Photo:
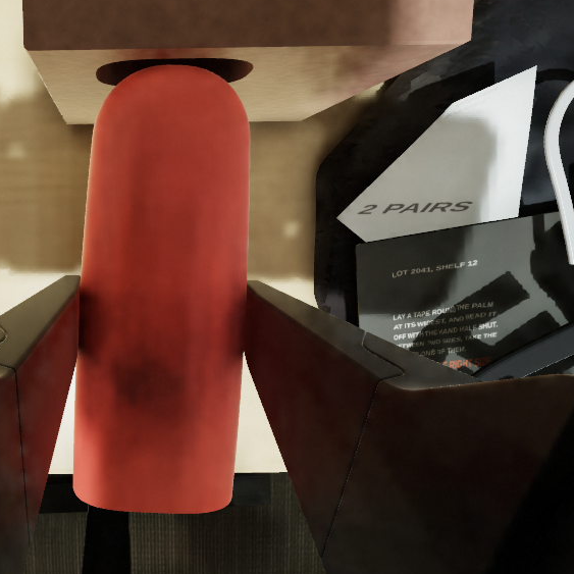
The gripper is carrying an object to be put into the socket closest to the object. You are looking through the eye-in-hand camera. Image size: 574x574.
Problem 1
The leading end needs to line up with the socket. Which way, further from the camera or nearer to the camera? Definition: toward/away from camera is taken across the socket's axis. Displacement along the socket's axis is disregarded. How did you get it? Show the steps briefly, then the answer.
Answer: Leading end at [173, 67], socket at [172, 74]
Gap along the axis ≈ 1.4 mm
Pushed straight in, it lands at [173, 60]
Its miss has a component of 13.6 px nearer to the camera
Scale that way ≈ 1.4 px/mm
Offset = 13.6 / 1.4 = 9.7 mm
So: Further

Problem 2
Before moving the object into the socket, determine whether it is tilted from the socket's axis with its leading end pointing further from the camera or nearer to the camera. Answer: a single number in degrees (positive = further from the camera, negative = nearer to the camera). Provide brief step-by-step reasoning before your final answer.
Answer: Leading end at [173, 67]
50 mm back along its center line: [161, 287]
If it were straight, that would be at [172, 294]
The difference has a component of 4.6 px further from the camera
At about 0.79 px/mm, that's 4.6 / 0.79 = 5.8 mm
Its rear end leans asin(5.8 / 50) = 7° that way, so its leading end points nearer to the camera
So: -7

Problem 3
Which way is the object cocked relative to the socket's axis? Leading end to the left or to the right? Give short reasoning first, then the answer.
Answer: Leading end at [173, 67]
50 mm back along its center line: [161, 287]
If it were straight, that would be at [172, 294]
The difference has a component of 11.2 px to the left
At about 4.28 px/mm, that's 11.2 / 4.28 = 2.6 mm
Its rear end leans asin(2.6 / 50) = 3° that way, so its leading end points to the right
So: Right

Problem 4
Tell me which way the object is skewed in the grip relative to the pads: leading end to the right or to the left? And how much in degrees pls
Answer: 0 deg
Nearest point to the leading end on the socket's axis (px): [172, 80]
